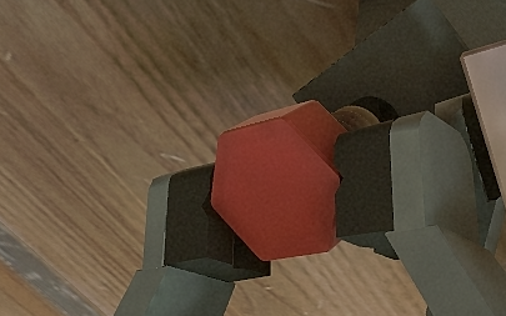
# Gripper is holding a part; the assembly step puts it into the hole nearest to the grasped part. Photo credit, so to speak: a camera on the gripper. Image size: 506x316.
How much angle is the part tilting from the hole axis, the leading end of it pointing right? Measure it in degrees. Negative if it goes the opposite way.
1.5
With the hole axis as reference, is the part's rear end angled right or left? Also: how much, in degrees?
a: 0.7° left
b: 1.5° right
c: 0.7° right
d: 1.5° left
d
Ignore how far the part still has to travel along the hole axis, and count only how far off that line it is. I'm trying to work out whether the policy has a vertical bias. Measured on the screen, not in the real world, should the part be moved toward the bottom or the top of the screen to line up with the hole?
Bottom
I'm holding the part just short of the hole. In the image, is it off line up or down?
up
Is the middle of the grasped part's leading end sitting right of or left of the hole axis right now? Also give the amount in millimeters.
right, 2.5 mm
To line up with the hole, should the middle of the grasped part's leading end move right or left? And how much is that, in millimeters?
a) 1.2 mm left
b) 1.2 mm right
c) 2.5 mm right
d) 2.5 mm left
d
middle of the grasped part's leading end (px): [357, 135]
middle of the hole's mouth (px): [372, 126]
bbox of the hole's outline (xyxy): [343, 96, 402, 156]
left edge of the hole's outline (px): [343, 121]
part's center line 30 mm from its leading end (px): [282, 185]
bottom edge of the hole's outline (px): [371, 155]
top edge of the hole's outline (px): [373, 96]
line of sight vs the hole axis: 26.8°
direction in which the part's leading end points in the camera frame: [0.52, -0.23, 0.82]
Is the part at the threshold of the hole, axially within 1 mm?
no
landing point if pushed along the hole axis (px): [384, 115]
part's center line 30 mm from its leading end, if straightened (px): [286, 186]
